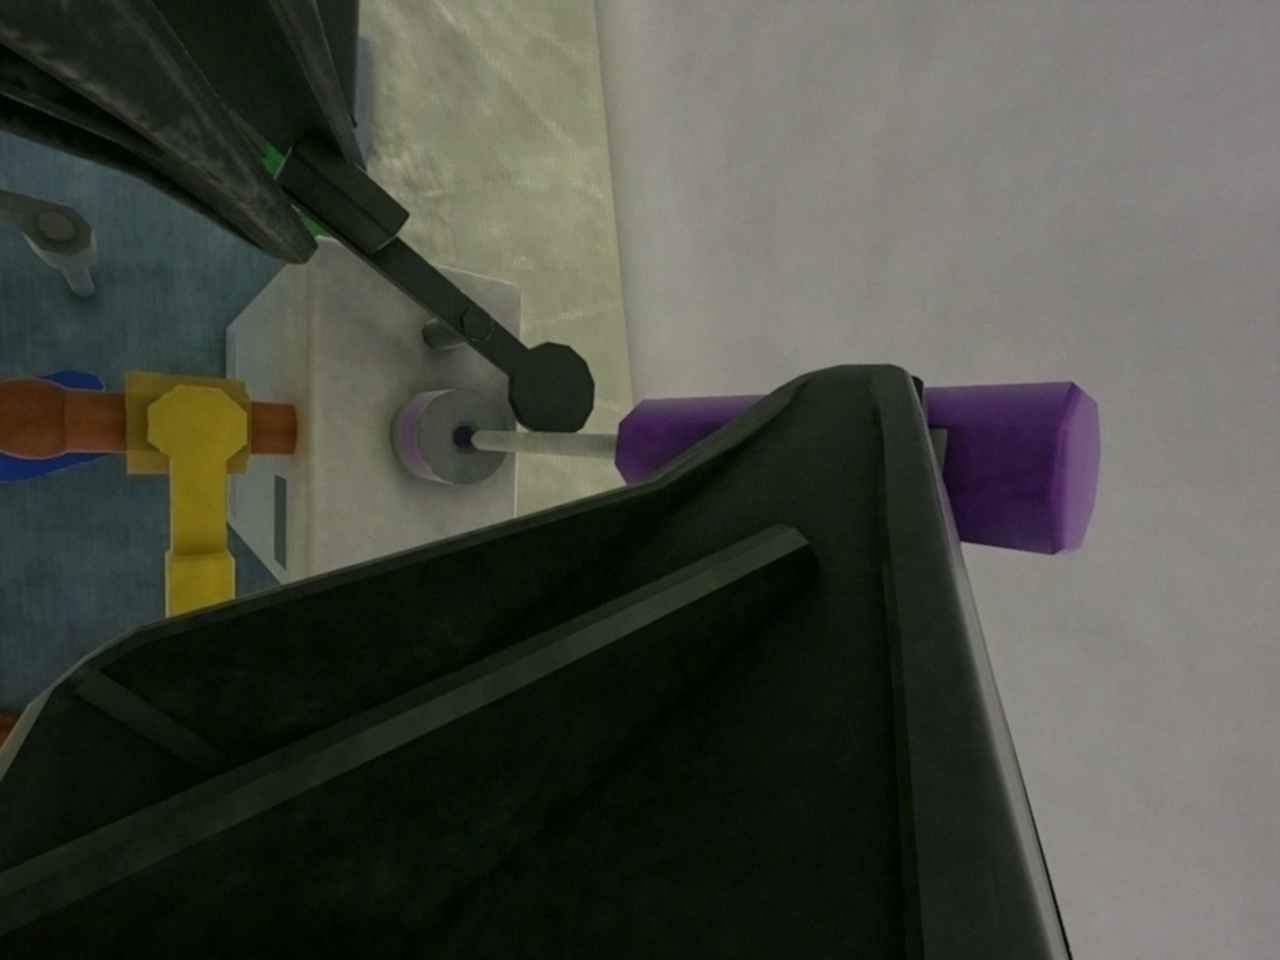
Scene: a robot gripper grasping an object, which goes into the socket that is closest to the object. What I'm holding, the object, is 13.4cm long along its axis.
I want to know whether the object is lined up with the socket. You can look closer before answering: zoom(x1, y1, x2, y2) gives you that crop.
zoom(430, 390, 540, 500)
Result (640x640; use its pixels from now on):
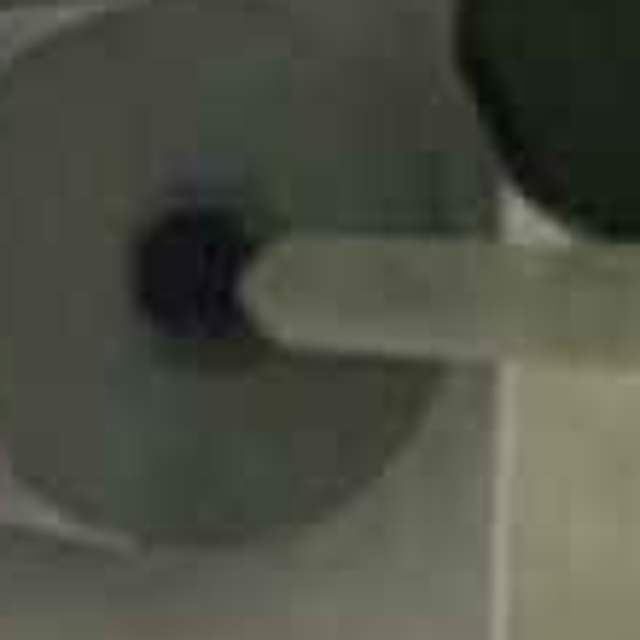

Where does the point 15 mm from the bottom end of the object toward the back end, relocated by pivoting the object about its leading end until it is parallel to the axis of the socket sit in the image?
(415, 297)

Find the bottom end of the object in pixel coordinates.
(263, 289)

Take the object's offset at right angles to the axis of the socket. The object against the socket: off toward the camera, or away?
toward the camera

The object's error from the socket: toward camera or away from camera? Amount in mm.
Toward camera, 2 mm.

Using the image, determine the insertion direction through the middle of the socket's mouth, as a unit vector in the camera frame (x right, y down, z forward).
[-0.66, -0.08, 0.75]

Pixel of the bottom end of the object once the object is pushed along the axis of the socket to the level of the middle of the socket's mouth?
(167, 283)

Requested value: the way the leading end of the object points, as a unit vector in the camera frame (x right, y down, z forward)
[-0.67, -0.08, 0.74]

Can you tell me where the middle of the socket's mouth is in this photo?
(211, 276)

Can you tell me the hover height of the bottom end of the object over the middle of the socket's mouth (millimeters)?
11 mm

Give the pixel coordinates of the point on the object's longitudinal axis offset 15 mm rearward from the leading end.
(418, 297)
